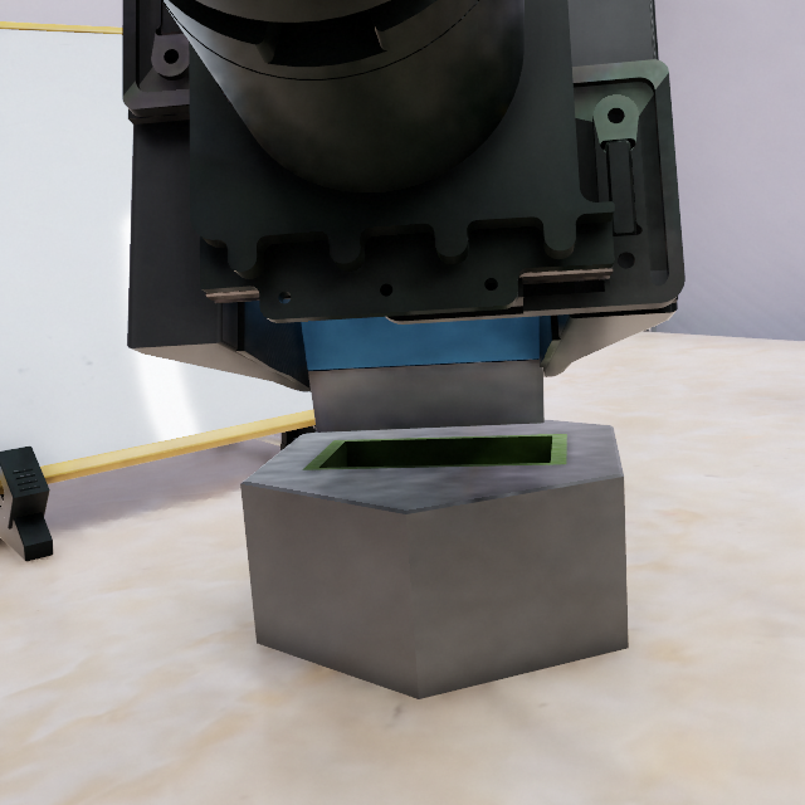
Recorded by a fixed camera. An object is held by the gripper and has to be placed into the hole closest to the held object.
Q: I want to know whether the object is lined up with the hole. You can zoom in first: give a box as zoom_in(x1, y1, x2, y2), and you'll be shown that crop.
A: zoom_in(280, 210, 660, 590)
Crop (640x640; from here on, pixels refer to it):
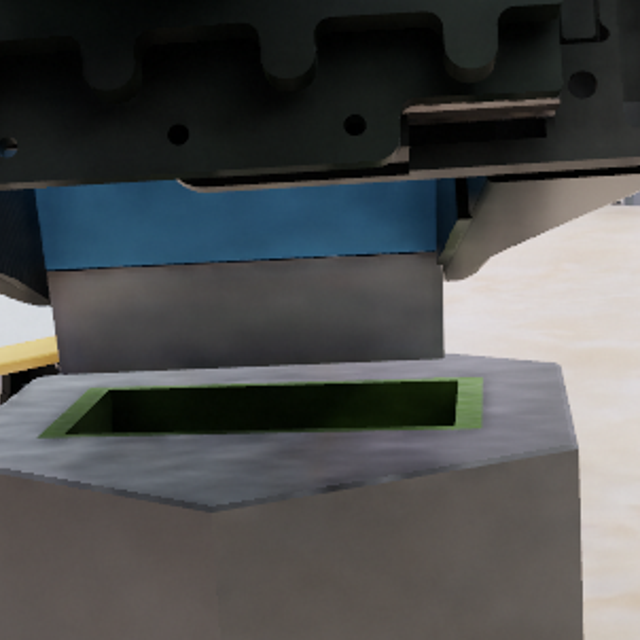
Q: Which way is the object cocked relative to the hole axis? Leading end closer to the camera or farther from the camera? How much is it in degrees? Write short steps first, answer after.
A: If it were straight, the object would be seen about 79° from end-on
It's seen about 64° from end-on
Its top leans 79 - 64 = 15° closer to the camera, so its leading end points farther from the camera
So: 15° farther
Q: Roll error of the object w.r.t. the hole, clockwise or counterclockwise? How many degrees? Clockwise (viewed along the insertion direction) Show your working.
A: Across its leading end, its midline runs from (75, 333) to (439, 317)
Matched to the hole, that would run from (77, 327) to (439, 323)
So it's rolled about 4° counterclockwise
So: 4° counterclockwise
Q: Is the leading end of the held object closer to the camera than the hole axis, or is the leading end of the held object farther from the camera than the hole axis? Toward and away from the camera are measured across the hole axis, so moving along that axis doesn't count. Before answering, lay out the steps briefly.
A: Leading end at (255, 325), hole at (268, 406)
Gap along the axis ≈ 13.4 mm
Pushed straight in, it lands at (259, 400)
Its miss has a component of 6.1 px farther from the camera
Scale that way ≈ 1.33 px/mm
Offset = 6.1 / 1.33 = 4.6 mm
So: Farther
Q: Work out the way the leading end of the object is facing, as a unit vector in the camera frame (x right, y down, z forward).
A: [0.09, 0.90, 0.43]
